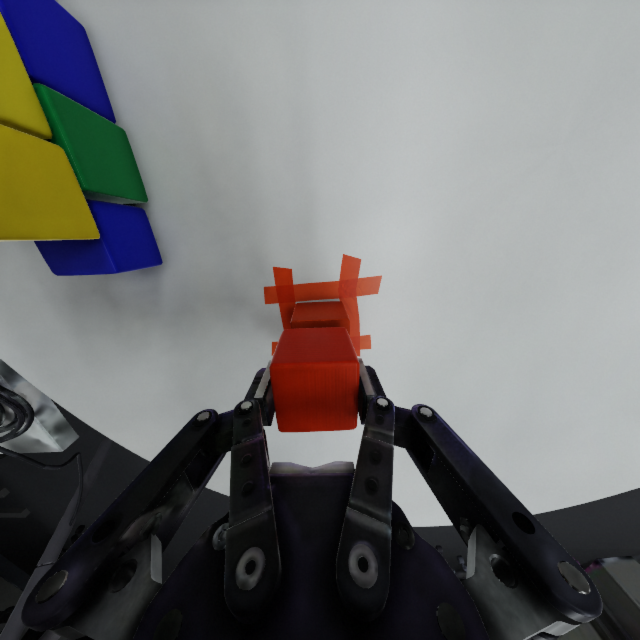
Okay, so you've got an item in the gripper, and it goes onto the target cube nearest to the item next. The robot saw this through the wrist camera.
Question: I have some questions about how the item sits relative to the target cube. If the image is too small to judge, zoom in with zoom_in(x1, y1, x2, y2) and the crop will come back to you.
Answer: zoom_in(250, 270, 390, 410)
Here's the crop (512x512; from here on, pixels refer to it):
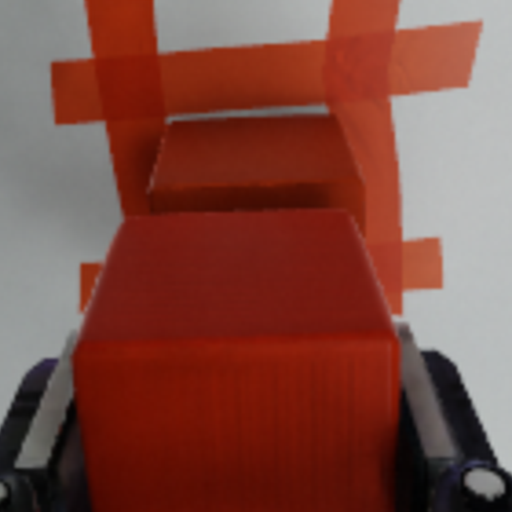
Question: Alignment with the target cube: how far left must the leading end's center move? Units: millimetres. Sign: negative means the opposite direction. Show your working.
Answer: Leading end at (241, 313), target cube at (260, 280)
Gap along the axis ≈ 9.9 mm
Pushed straight on, it lands at (241, 289)
Its miss has a component of 18.8 px left
Scale that way ≈ 4.28 px/mm
Offset = 18.8 / 4.28 = 4.4 mm
Final answer: -4.4
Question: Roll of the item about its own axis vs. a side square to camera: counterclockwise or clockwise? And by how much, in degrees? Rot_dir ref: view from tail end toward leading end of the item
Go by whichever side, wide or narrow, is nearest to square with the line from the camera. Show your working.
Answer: Across its leading end, its midline runs from (129, 317) to (352, 309)
Square to the camera, that would run from (129, 311) to (352, 315)
So it's rolled about 3° counterclockwise
Final answer: 3° counterclockwise
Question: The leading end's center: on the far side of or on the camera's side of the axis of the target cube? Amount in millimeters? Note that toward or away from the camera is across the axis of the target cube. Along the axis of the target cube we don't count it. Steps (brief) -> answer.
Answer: Leading end at (241, 313), target cube at (260, 280)
Gap along the axis ≈ 9.9 mm
Pushed straight on, it lands at (241, 289)
Its miss has a component of 8.7 px away from the camera
Scale that way ≈ 3.69 px/mm
Offset = 8.7 / 3.69 = 2.4 mm
Final answer: 2.4 mm to the far side
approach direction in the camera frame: [-0.01, -0.39, 0.92]
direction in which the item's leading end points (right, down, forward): [-0.01, -0.35, 0.94]
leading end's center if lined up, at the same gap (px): (260, 304)
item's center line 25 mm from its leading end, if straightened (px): (239, 387)
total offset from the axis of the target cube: 5.0 mm
